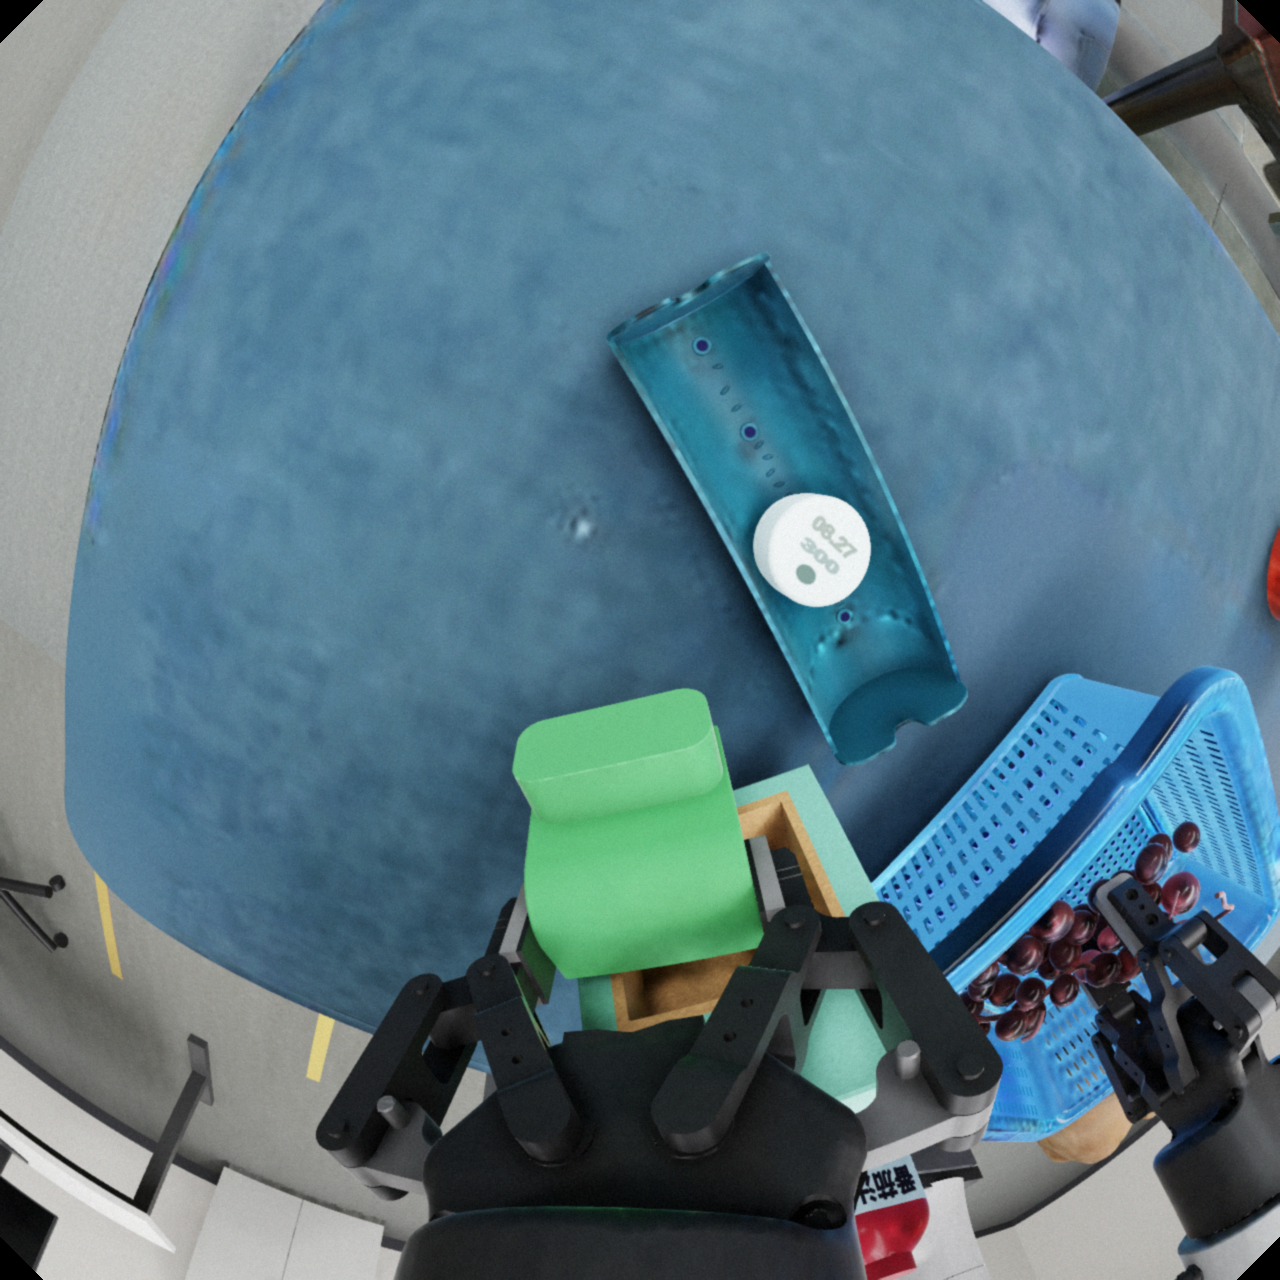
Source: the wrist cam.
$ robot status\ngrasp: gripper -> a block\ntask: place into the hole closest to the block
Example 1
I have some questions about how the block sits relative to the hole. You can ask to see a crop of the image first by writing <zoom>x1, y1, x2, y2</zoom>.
<zoom>390, 570, 1000, 1180</zoom>
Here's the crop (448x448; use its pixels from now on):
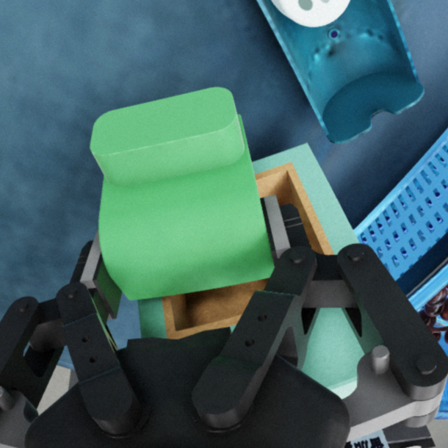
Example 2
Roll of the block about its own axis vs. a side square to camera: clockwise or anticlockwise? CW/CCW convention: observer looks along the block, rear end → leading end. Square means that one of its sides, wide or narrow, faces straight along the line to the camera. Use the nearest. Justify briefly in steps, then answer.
Across its leading end, its midline runs from (130, 242) to (263, 217)
Square to the camera, that would run from (132, 255) to (258, 204)
So it's rolled about 15° clockwise
So: clockwise
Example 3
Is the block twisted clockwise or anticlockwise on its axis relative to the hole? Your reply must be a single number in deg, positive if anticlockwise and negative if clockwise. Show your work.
Across its leading end, its midline runs from (130, 242) to (263, 217)
Matched to the hole, that would run from (130, 247) to (262, 211)
So it's rolled about 6° clockwise
So: -6
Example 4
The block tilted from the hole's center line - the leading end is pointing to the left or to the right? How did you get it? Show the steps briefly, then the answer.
Leading end at (196, 231)
50 mm back along its center line: (165, 158)
If it were straight, that would be at (161, 159)
The difference has a component of 4.0 px to the right
At about 2.62 px/mm, that's 4.0 / 2.62 = 1.5 mm
Its rear end leans asin(1.5 / 50) = 2° that way, so its leading end points to the left
So: left
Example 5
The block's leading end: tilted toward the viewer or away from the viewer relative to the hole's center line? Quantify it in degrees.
0°
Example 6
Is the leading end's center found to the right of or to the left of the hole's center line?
left
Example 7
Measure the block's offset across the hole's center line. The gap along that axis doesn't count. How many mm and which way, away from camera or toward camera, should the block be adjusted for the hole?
12.5 mm toward the camera.
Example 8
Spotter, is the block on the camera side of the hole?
No
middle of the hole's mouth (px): (237, 245)
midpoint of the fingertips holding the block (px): (190, 231)
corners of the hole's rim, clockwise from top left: (158, 210), (286, 169), (336, 282), (175, 331)
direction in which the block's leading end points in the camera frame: [0.25, 0.82, 0.51]
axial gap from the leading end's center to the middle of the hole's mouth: 5.6 mm
